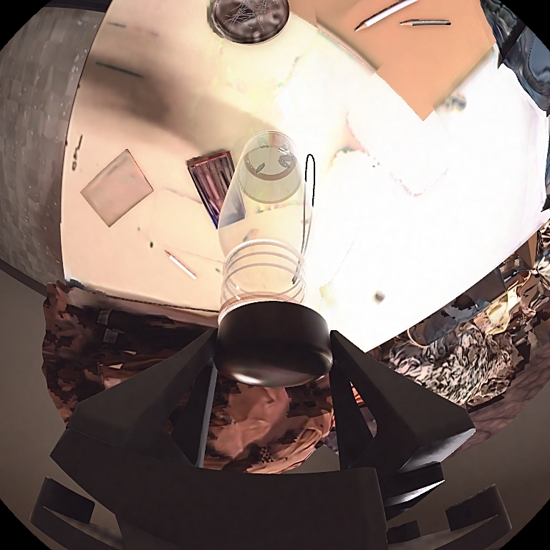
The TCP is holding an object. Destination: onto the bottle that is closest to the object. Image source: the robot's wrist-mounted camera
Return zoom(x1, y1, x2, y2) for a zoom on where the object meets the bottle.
zoom(140, 150, 370, 380)
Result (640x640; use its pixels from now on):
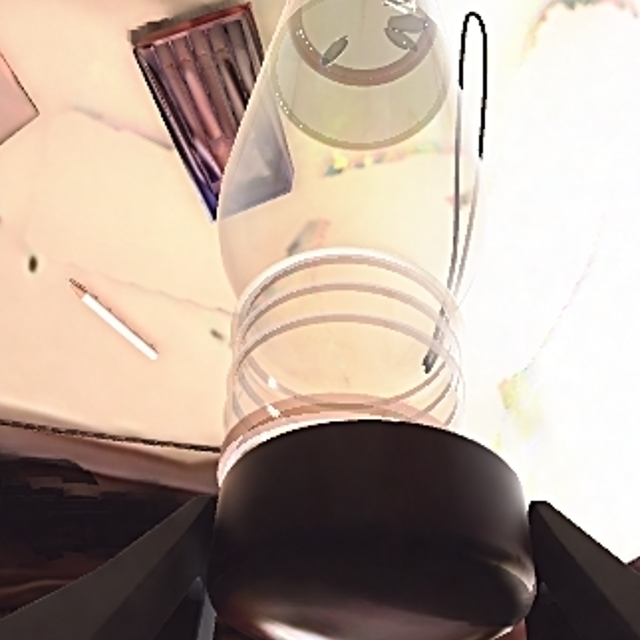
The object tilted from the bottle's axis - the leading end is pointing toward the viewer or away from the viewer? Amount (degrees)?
0°
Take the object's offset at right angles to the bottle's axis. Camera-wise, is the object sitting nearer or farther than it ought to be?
nearer
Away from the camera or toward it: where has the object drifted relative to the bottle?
Toward it
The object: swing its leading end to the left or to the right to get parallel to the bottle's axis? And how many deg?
left, 1°
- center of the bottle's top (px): (342, 491)
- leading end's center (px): (372, 509)
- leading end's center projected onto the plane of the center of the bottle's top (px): (372, 484)
